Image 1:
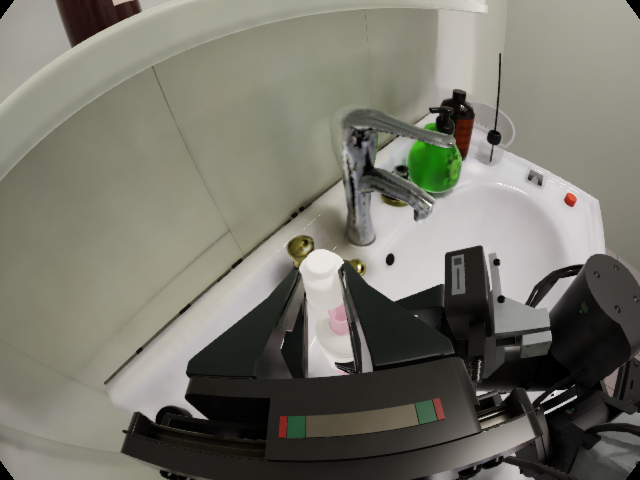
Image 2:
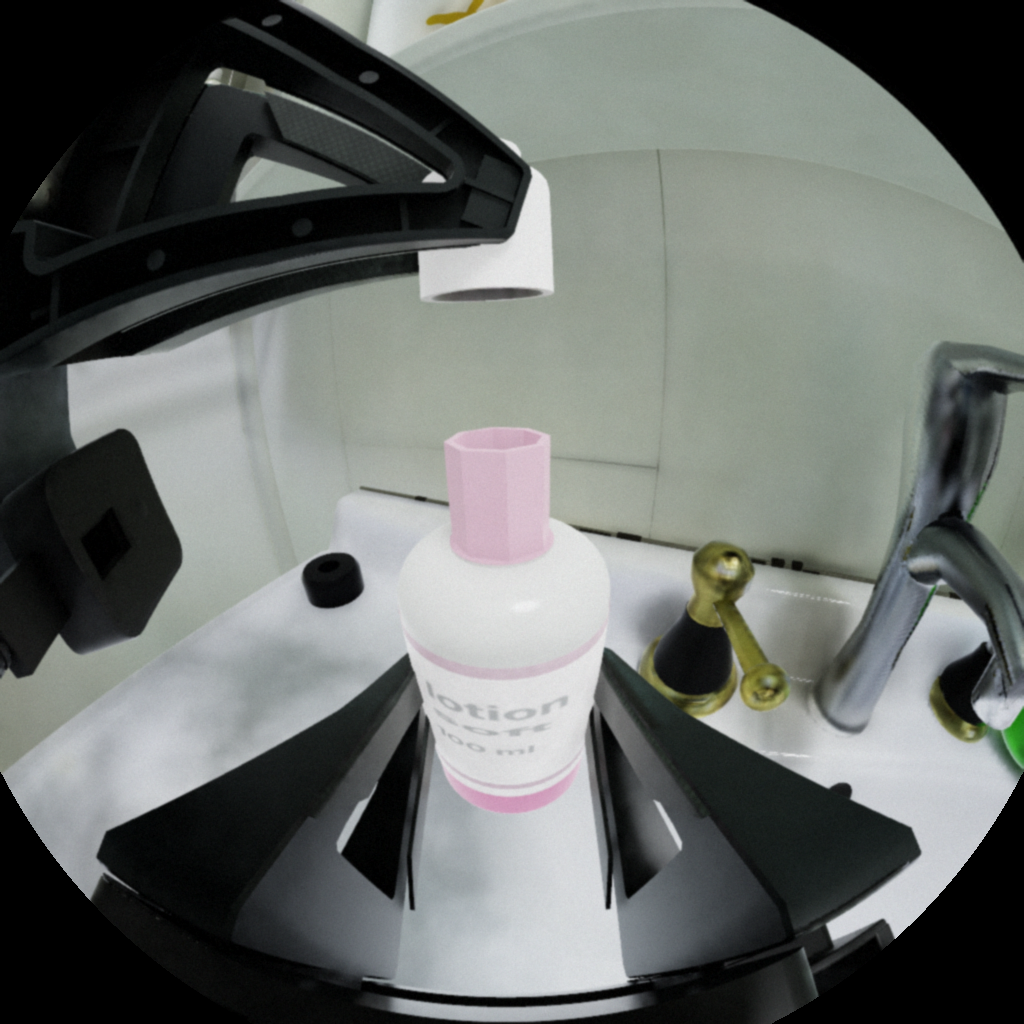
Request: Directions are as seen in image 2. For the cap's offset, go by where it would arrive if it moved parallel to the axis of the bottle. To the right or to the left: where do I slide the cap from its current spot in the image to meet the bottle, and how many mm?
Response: To the right, 0.8 mm

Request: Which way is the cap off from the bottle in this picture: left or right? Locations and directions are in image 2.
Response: left

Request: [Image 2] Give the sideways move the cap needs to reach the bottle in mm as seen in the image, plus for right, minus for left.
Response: +0.8 mm

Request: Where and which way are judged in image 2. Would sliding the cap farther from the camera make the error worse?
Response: Yes

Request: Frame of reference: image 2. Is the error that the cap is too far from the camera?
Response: Yes

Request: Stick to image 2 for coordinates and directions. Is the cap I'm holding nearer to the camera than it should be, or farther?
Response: It's farther than it should be.
